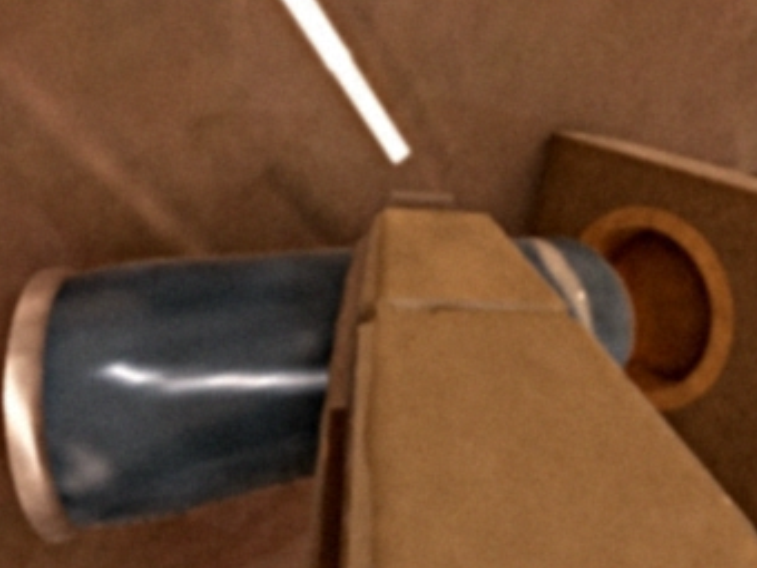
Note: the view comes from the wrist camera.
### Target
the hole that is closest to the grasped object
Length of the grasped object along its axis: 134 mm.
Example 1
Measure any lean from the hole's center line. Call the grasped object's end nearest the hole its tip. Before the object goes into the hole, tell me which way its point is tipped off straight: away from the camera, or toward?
Toward

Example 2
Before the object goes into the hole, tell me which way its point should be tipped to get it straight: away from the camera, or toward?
Away

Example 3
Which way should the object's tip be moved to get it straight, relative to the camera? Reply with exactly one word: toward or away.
away

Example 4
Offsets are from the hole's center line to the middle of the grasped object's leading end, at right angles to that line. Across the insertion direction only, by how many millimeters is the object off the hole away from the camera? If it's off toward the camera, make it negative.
+7.0 mm
